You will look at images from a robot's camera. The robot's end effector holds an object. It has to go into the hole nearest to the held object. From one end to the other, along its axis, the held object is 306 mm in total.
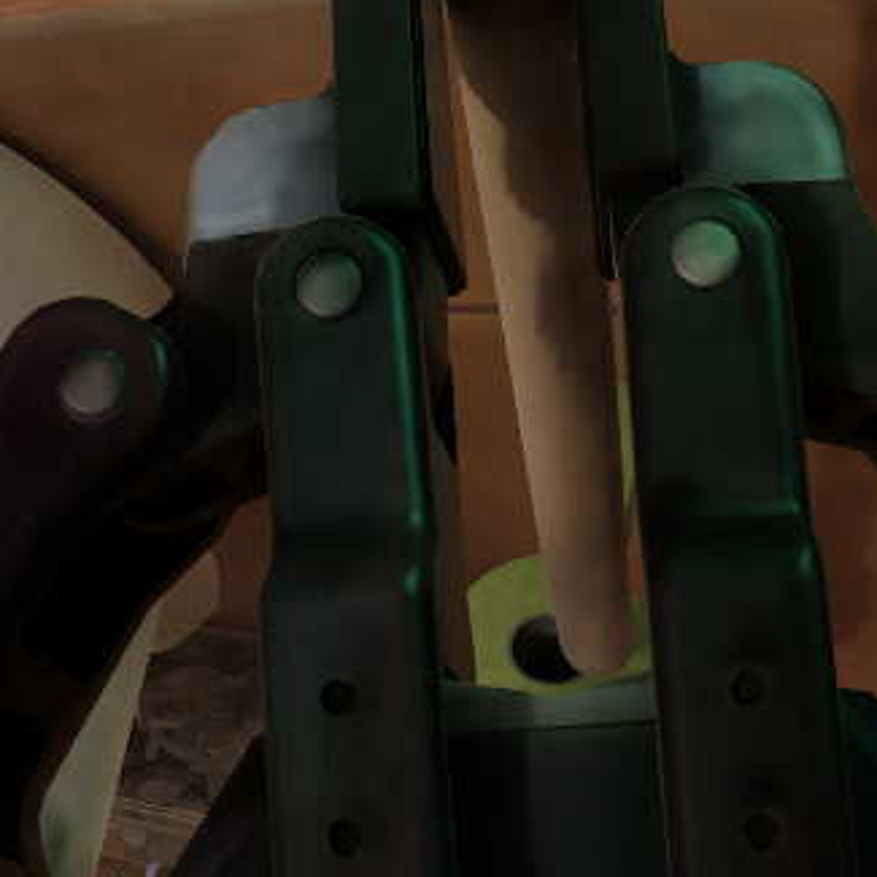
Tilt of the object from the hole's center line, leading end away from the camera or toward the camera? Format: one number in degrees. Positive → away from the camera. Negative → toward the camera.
0

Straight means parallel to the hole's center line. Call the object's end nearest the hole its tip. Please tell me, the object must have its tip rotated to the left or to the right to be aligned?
To the left.

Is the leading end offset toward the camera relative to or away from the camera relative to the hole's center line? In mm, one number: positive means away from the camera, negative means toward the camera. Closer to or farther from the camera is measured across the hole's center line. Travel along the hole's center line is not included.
-4

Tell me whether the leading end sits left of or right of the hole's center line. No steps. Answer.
Right

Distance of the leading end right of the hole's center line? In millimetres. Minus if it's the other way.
8
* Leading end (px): [598, 650]
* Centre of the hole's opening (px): [550, 649]
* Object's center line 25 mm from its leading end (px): [589, 594]
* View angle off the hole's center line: 21°
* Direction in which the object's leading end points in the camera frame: [0.06, 0.46, 0.88]
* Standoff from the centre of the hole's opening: 10 mm
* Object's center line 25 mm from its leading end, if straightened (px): [600, 593]
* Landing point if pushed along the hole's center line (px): [598, 671]
